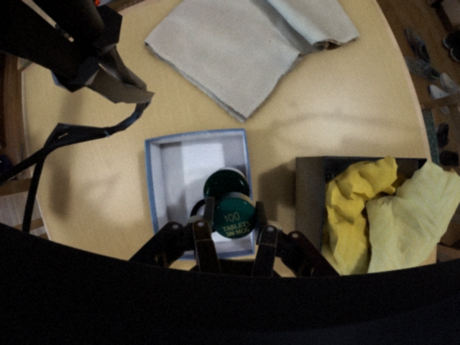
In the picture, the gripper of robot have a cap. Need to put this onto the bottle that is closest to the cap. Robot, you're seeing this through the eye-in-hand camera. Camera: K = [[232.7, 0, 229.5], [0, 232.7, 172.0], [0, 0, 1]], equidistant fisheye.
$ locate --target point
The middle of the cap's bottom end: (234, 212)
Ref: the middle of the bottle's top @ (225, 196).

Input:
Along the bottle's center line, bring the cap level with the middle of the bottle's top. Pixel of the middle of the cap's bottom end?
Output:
(234, 209)
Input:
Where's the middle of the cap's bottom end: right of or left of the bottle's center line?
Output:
Right
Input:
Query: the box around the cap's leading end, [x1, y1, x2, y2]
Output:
[213, 191, 255, 230]
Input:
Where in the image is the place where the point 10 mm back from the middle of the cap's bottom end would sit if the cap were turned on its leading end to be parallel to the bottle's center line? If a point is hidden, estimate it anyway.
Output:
(234, 214)
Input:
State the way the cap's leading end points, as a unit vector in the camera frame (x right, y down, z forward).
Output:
[0.01, -0.23, 0.97]
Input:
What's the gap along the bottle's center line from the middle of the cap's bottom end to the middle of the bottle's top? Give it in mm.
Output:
Hard to tell when looking along the axis: roughly 3 to 26 mm. A side view would settle it.
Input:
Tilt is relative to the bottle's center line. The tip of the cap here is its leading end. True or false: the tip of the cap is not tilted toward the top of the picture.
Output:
False
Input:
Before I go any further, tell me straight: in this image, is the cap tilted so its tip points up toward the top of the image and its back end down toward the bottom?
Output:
Yes
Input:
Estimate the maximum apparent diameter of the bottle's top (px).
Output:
32
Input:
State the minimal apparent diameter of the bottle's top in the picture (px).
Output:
31
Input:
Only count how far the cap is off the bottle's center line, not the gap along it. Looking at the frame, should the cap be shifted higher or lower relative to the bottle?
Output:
Higher
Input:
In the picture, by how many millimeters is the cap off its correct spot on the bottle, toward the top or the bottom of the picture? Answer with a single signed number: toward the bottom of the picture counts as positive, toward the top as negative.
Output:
+13.1 mm
